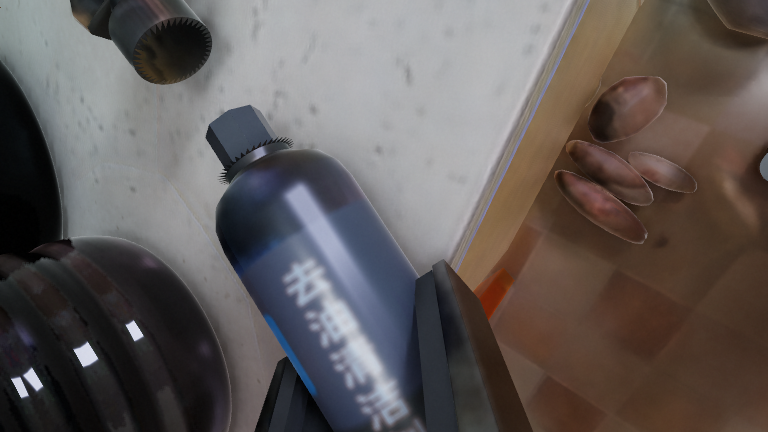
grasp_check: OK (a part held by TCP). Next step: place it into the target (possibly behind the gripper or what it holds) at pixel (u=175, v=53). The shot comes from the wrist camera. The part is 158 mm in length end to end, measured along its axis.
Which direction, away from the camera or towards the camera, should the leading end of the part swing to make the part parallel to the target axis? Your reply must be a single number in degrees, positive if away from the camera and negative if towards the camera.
6
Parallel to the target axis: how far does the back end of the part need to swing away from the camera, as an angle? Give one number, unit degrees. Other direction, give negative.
-6
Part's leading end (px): [233, 123]
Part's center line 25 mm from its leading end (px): [271, 183]
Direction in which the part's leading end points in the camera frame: [-0.55, -0.83, 0.08]
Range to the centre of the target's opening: 17.9 cm
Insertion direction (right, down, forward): [-0.64, -0.75, 0.17]
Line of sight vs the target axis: 49 deg
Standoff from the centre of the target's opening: 36.2 mm
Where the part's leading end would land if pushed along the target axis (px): [175, 52]
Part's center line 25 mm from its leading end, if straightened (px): [275, 176]
